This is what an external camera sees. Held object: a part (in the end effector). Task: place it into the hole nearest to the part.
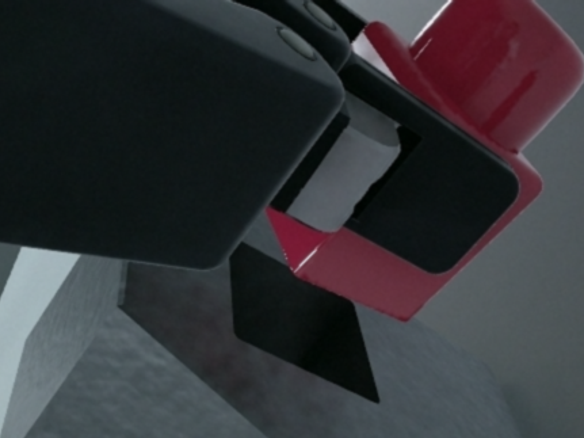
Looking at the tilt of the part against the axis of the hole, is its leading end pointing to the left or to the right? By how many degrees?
left, 3 degrees
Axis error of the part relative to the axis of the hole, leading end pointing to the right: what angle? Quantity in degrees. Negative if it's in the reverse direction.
-3
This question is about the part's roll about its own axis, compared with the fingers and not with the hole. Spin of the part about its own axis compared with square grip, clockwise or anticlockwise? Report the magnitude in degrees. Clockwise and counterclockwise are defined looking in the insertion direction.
anticlockwise, 11 degrees
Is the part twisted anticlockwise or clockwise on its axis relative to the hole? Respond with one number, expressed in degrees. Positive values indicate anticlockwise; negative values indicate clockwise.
15
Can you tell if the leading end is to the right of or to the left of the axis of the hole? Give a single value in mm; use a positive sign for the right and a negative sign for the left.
-5.2
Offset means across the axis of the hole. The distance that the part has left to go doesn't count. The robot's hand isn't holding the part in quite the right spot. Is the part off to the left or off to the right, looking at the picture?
It's off to the left.
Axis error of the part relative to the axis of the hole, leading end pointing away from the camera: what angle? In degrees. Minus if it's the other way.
-1
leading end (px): (327, 247)
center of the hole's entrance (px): (301, 316)
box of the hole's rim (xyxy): [227, 233, 381, 405]
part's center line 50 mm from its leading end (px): (513, 45)
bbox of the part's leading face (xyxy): [245, 168, 408, 324]
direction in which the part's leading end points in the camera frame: [-0.64, 0.65, 0.41]
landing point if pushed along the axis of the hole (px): (282, 300)
